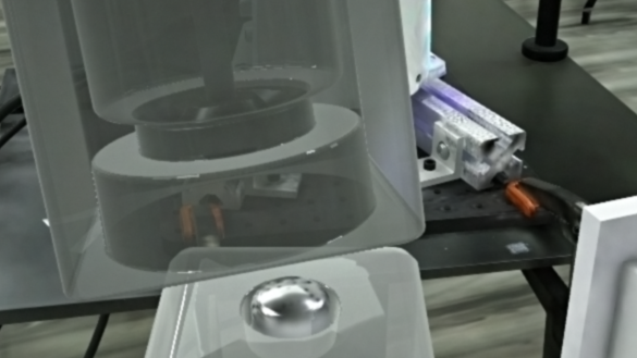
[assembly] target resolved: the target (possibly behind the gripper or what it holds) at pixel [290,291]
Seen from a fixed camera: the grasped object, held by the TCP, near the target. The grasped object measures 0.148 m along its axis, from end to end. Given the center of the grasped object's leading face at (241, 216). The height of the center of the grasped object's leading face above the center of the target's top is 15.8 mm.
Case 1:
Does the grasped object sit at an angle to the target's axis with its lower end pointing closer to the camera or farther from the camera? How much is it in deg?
Closer, 12 degrees
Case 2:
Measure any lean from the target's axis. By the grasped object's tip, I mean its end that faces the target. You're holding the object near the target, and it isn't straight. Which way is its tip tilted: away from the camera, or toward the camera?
toward
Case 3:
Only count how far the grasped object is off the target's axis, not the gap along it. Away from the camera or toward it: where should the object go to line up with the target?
Away from it
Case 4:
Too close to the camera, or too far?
Too close.
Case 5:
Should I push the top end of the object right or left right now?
Right
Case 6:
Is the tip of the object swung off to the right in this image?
Yes.
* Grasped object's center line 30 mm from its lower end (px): (209, 20)
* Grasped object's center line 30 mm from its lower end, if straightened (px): (234, 28)
